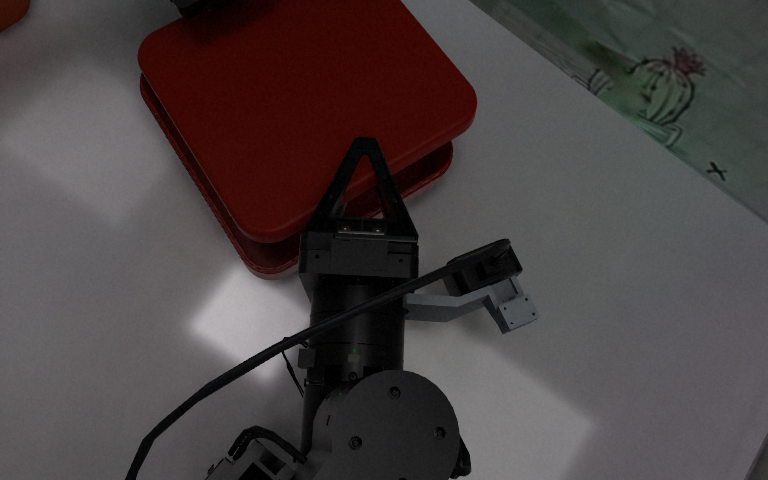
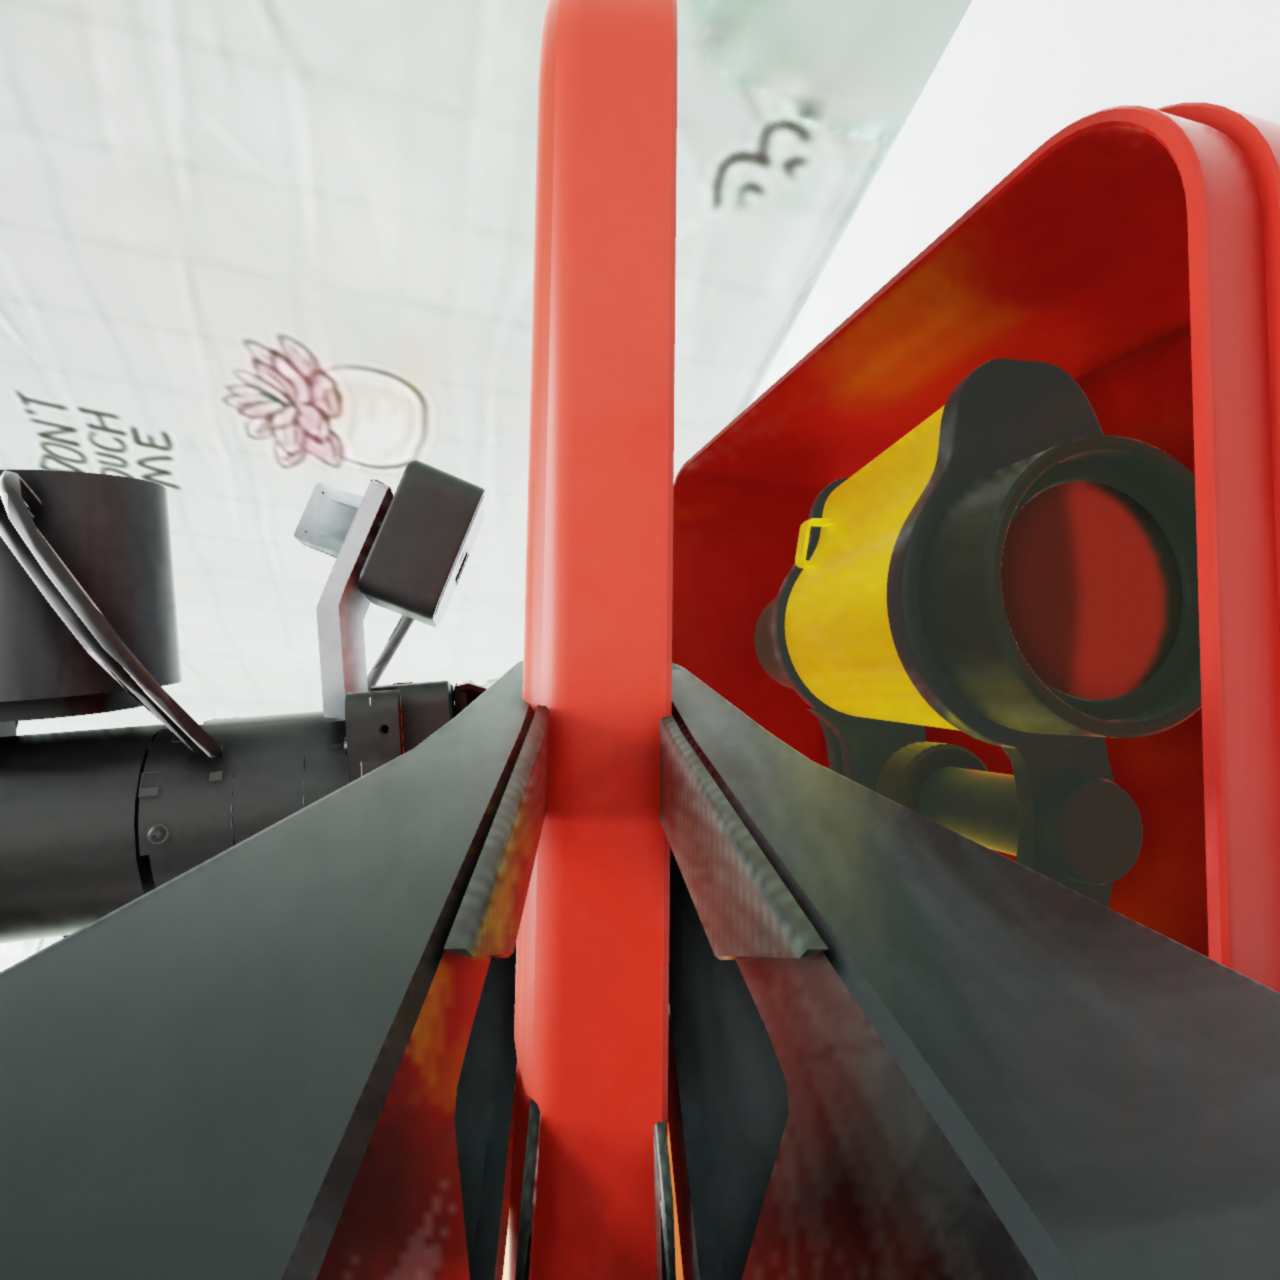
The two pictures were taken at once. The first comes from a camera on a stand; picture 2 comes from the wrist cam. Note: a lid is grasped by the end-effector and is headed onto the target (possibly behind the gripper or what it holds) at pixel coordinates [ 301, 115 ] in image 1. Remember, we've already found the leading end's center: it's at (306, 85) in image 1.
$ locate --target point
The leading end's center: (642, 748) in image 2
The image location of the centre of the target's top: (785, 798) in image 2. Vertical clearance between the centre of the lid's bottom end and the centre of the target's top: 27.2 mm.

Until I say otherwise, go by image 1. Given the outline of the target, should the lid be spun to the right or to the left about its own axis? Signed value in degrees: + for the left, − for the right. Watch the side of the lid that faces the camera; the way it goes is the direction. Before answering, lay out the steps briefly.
Across its leading end, its midline runs from (189, 149) to (414, 26)
Matched to the target, that would run from (190, 149) to (413, 26)
So it's rolled about 0°
So: 0
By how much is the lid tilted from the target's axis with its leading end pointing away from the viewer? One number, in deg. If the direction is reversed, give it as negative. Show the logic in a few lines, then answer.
If it were straight, the lid would be seen about 23° from end-on
It's seen about 35° from end-on
Its rear end leans 35 - 23 = 12° away from the viewer, so its leading end points toward the viewer
So: -12
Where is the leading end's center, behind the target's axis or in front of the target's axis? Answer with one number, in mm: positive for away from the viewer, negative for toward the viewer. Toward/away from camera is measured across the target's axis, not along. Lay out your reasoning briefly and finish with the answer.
Image 1: leading end at (306, 85), target at (301, 115)
Image 2: leading end at (642, 748), target at (785, 798)
Let g be the gap along the axis, d the offset away from image 1's camera, and s the offset to the right in image 1
s ≈ 2.1 mm
In image 1 it looks 20.8 mm out along the axis: 0.34 g + 0.94 d - 0.01 s = 20.8
In image 2 it looks 27.9 mm out along the axis: 0.9 g + 0.33 d - 0.29 s = 27.9
Solving: g = 27.2 mm, d = 12.3 mm
So: 12.3
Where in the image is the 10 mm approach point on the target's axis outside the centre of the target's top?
(301, 110)
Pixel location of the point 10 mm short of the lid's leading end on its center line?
(304, 77)
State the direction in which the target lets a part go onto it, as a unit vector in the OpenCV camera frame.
[-0.15, 0.15, 0.98]
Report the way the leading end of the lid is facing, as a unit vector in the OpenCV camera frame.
[0.01, 0.35, 0.94]
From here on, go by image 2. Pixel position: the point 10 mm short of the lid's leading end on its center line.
(592, 748)
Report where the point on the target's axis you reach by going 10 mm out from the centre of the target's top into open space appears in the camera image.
(738, 798)
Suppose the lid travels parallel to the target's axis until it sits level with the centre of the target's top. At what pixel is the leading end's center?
(767, 751)
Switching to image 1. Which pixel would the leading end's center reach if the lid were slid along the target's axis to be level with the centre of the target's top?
(305, 100)
